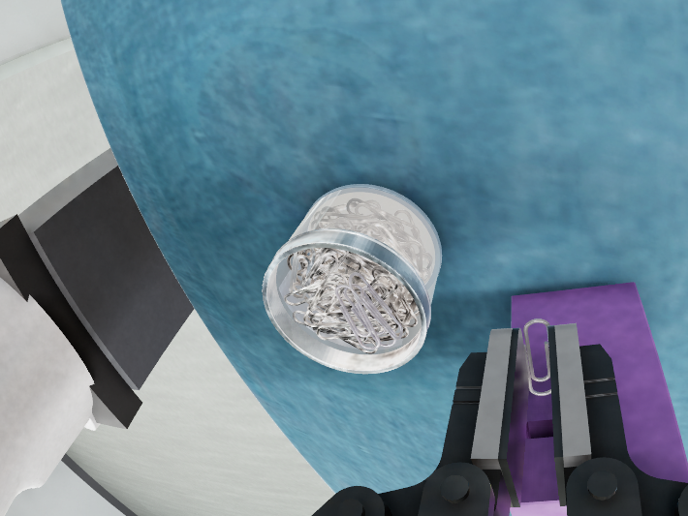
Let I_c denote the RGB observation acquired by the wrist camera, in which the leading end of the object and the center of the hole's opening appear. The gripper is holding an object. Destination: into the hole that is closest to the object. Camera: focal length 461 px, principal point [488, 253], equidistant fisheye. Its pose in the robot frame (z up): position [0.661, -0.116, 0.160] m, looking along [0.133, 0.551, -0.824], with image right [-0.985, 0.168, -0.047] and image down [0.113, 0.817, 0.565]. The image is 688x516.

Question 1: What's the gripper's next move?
Turn the object 3° clockwise, as seen from its tail end. Then push it straight in.

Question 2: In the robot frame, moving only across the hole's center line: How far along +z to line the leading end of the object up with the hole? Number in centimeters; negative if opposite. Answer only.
0.1

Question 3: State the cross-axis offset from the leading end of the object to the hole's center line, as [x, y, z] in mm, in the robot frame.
[0.6, 0.0, 0.7]

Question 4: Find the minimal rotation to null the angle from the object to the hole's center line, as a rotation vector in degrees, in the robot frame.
[0, 0, 0]

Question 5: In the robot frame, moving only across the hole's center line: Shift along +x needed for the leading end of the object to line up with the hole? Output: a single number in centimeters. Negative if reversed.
0.1
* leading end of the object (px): [543, 394]
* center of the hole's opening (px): [546, 428]
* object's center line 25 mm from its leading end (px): [535, 331]
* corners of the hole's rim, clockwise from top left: [524, 421], [567, 418], [568, 435], [525, 439]
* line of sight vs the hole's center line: 34°
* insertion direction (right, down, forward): [0.17, 0.82, 0.55]
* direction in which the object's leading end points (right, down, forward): [0.16, 0.82, 0.55]
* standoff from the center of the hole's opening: 1.6 cm
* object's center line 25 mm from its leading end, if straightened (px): [534, 331]
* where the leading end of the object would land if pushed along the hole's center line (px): [548, 426]
